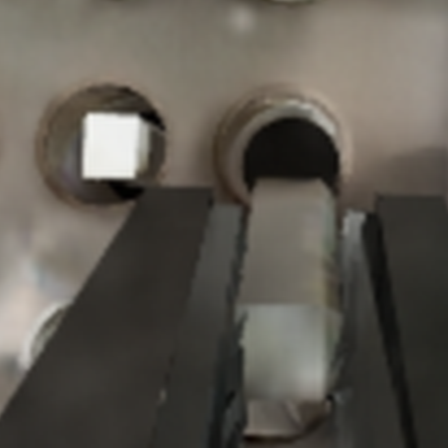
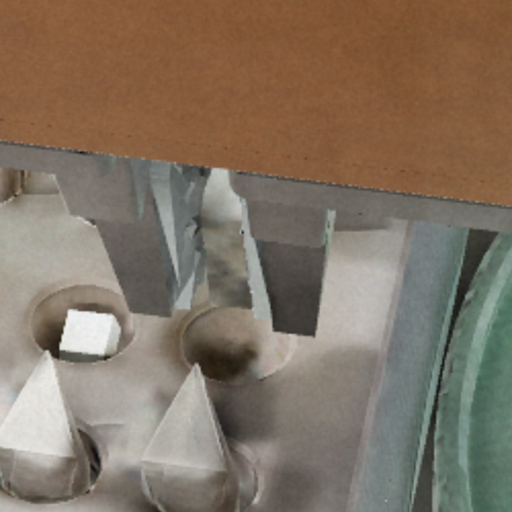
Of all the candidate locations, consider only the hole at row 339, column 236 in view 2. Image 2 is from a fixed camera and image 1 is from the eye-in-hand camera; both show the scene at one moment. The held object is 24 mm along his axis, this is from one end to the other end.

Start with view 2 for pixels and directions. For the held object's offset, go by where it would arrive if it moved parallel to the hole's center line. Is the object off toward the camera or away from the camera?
toward the camera
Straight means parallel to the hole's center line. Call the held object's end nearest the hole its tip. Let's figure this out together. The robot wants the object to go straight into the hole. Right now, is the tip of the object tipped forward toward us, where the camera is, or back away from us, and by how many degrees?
Back away from us, 19.8 degrees.
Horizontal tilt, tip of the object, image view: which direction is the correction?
Left
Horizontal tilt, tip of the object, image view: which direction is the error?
Right
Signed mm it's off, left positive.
-0.6 mm
